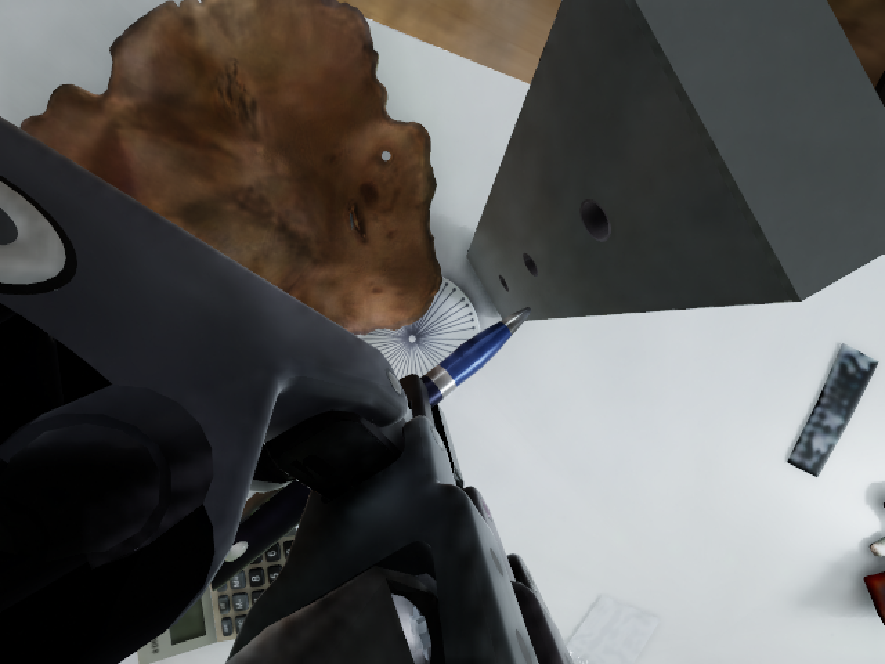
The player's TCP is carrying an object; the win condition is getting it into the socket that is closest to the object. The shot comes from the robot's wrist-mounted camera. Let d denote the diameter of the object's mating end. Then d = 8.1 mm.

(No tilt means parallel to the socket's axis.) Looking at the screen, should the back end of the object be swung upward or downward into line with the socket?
upward
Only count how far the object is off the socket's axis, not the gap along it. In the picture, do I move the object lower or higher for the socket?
Move it higher in the picture.
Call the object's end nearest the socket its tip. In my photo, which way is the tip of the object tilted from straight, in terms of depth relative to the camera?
Away from the camera
